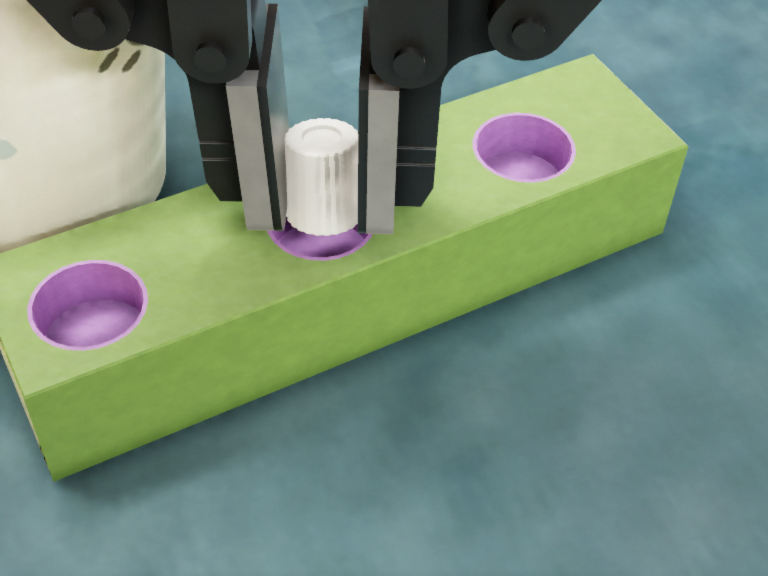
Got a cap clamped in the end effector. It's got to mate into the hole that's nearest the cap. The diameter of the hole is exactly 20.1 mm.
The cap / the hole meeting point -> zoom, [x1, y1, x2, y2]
[230, 100, 430, 300]
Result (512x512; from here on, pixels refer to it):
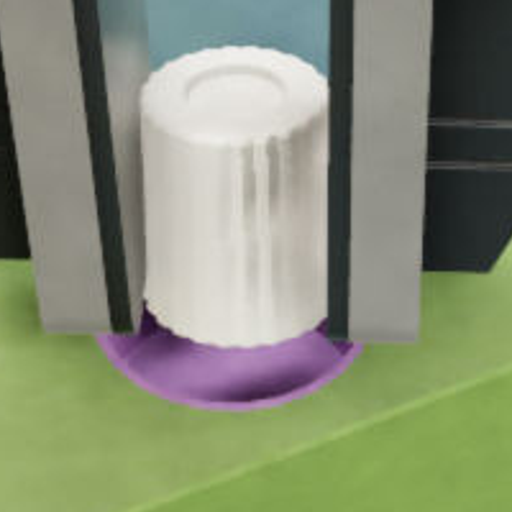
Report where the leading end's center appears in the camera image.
(242, 294)
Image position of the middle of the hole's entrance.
(232, 306)
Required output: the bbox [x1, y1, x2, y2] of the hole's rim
[101, 215, 363, 402]
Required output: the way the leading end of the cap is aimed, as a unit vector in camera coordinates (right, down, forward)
[0.00, 0.79, 0.61]
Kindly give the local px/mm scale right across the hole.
13.0
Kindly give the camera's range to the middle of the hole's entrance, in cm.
22.9 cm
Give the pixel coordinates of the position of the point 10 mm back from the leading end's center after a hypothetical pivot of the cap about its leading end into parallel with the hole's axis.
(240, 199)
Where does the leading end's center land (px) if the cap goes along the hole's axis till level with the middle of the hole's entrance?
(242, 310)
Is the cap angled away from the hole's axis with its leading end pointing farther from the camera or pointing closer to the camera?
closer
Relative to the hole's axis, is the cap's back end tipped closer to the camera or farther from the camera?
farther
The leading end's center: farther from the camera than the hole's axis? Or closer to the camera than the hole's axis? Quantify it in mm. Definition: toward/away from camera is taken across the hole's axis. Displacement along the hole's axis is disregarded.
0 mm
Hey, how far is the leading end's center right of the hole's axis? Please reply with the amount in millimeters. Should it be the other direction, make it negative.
1
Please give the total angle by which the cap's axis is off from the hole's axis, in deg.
11
